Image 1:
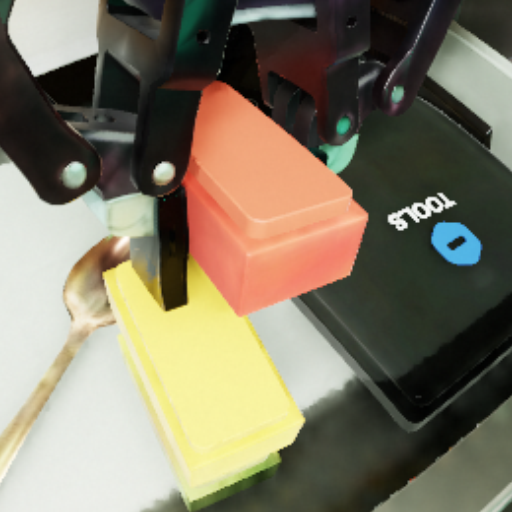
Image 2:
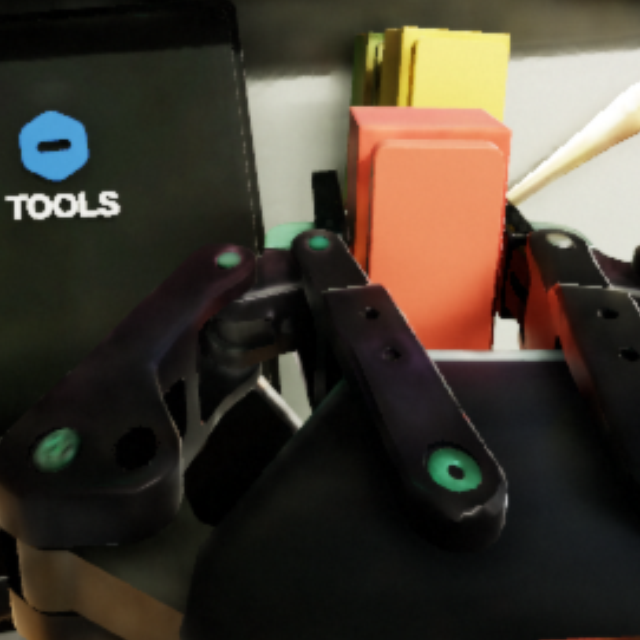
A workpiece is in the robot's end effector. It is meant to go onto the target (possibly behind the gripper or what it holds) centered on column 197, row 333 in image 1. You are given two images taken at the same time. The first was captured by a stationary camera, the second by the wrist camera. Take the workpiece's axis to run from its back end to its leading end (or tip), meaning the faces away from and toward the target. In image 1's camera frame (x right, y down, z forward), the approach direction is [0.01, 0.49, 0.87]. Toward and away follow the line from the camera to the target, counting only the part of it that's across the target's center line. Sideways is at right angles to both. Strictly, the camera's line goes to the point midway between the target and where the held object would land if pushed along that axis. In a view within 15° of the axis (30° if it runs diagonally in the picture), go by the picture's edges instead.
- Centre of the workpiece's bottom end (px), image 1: (228, 215)
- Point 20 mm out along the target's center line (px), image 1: (198, 291)
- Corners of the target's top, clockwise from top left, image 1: (110, 265), (199, 234), (297, 409), (195, 454)
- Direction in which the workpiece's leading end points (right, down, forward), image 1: [-0.04, 0.65, 0.76]
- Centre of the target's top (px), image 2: (455, 143)
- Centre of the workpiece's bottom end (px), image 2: (408, 230)
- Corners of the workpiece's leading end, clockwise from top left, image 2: (349, 105), (483, 107), (464, 345), (341, 341)
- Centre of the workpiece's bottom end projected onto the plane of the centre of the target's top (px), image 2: (389, 212)
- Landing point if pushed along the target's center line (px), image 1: (224, 253)
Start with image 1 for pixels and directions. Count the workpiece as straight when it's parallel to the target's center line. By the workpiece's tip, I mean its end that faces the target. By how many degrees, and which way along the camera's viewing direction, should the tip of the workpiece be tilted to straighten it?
11° away from the camera
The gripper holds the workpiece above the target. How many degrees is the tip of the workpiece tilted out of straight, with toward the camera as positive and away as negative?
+11°
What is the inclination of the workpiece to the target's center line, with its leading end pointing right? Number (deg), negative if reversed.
-1
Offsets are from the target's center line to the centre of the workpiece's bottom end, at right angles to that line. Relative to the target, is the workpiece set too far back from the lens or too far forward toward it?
Too far back from the lens, 26.2 mm.
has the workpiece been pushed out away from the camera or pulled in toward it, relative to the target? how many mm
pushed out away from the camera, 26.2 mm
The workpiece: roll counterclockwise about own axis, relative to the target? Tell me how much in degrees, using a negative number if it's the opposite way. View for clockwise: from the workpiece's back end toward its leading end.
4
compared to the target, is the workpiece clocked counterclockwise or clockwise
counterclockwise
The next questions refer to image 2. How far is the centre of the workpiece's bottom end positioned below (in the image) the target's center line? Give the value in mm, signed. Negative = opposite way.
26.0
